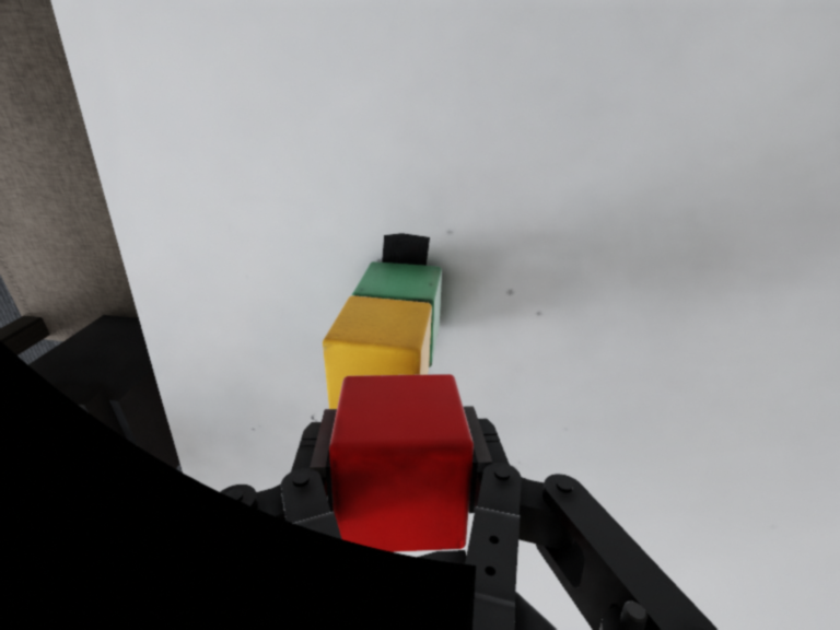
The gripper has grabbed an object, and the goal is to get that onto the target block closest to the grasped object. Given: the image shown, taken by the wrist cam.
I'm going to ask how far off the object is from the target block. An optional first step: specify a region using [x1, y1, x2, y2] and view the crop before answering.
[250, 240, 550, 540]
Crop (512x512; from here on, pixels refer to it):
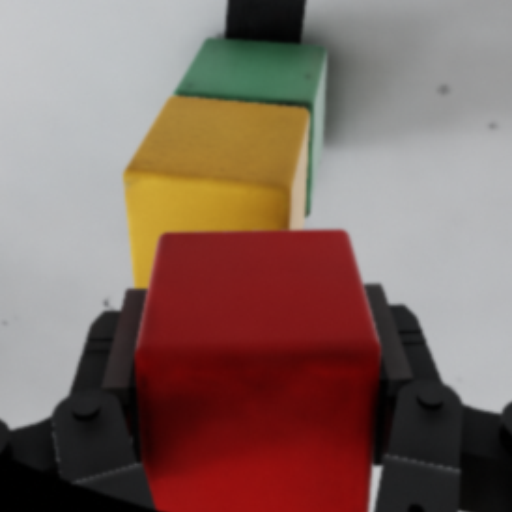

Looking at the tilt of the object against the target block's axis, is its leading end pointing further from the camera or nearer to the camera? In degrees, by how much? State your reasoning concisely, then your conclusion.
Leading end at (254, 308)
30 mm back along its center line: (257, 389)
If it were straight, that would be at (230, 404)
The difference has a component of 18.5 px nearer to the camera
At about 3.01 px/mm, that's 18.5 / 3.01 = 6.1 mm
Its tail end leans asin(6.1 / 30) = 12° that way, so its leading end points further from the camera
=> 12 degrees further

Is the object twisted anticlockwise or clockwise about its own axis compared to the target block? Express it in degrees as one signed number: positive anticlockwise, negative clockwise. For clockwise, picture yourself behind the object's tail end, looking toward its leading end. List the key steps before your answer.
Across its leading end, its midline runs from (163, 310) to (344, 306)
Matched to the target block, that would run from (163, 309) to (344, 307)
So it's rolled about 1° anticlockwise
=> +1

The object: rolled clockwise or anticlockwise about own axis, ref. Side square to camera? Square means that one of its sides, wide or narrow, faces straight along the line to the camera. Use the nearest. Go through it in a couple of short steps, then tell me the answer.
Across its leading end, its midline runs from (163, 310) to (344, 306)
Square to the camera, that would run from (163, 312) to (344, 304)
So it's rolled about 2° clockwise
=> clockwise

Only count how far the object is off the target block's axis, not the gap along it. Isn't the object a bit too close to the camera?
Yes

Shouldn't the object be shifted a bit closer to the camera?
No

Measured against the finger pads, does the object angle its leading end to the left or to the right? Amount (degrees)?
0 degrees
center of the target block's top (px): (206, 248)
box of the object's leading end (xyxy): [158, 226, 348, 385]
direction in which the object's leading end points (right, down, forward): [-0.06, -0.36, 0.93]
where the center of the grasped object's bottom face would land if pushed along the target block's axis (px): (268, 251)
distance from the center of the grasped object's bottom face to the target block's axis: 18.1 mm
